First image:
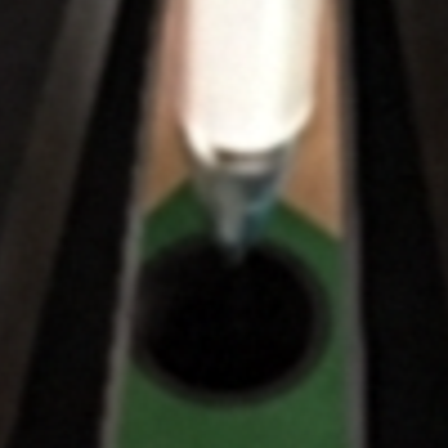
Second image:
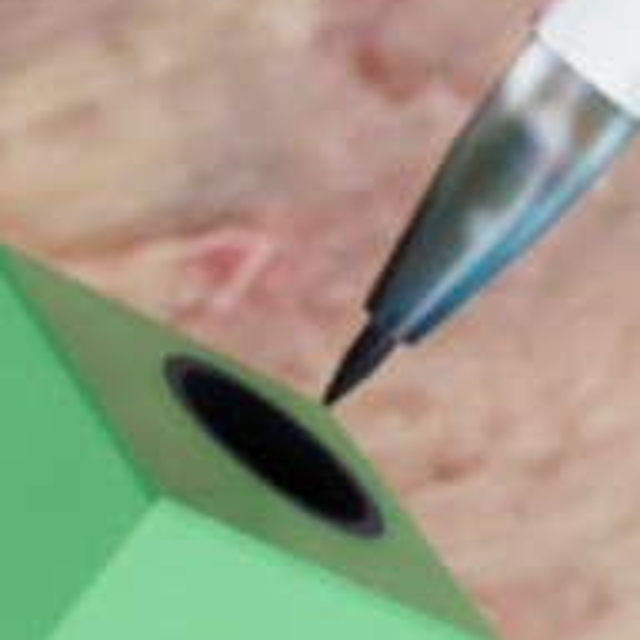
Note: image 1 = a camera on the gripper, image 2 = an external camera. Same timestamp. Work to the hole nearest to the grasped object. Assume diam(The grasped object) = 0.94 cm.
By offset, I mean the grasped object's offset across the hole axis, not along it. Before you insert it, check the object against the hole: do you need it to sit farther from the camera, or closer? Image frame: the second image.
Closer

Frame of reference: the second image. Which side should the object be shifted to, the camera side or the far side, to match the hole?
The camera side, 3.3 mm.

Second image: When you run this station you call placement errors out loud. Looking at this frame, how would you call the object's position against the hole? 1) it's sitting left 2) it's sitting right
2

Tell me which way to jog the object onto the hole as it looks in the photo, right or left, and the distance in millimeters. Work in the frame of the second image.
Left, 0.8 millimeters
